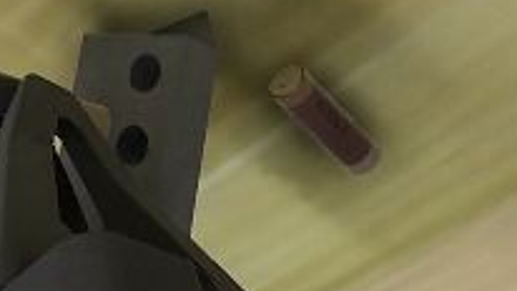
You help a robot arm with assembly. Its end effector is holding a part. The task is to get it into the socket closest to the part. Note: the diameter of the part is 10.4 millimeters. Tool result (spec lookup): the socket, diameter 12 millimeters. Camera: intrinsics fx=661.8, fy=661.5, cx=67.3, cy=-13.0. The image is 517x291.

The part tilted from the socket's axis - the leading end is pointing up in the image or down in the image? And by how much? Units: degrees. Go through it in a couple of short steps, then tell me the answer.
Leading end at (98, 125)
30 mm back along its center line: (16, 99)
If it were straight, that would be at (17, 102)
The difference has a component of 3.1 px up in the image
At about 4.07 px/mm, that's 3.1 / 4.07 = 0.8 mm
Its tail end leans asin(0.8 / 30) = 2° that way, so its leading end points down in the image
Final answer: Down, 2°
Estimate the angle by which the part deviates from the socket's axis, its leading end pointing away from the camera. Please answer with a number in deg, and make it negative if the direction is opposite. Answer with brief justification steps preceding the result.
Leading end at (98, 125)
30 mm back along its center line: (16, 99)
If it were straight, that would be at (17, 102)
The difference has a component of 2.7 px farther from the camera
At about 2.52 px/mm, that's 2.7 / 2.52 = 1.1 mm
Its tail end leans asin(1.1 / 30) = 2° that way, so its leading end points closer to the camera
Final answer: -2
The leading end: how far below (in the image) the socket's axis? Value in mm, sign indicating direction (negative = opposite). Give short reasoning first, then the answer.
Leading end at (98, 125), socket at (131, 145)
Gap along the axis ≈ 15.3 mm
Pushed straight in, it lands at (133, 134)
Its miss has a component of 11.1 px up in the image
Scale that way ≈ 3.49 px/mm
Offset = 11.1 / 3.49 = 3.2 mm
Final answer: -3.2
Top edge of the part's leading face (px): (103, 106)
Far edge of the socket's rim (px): (116, 141)
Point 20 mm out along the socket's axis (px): (84, 133)
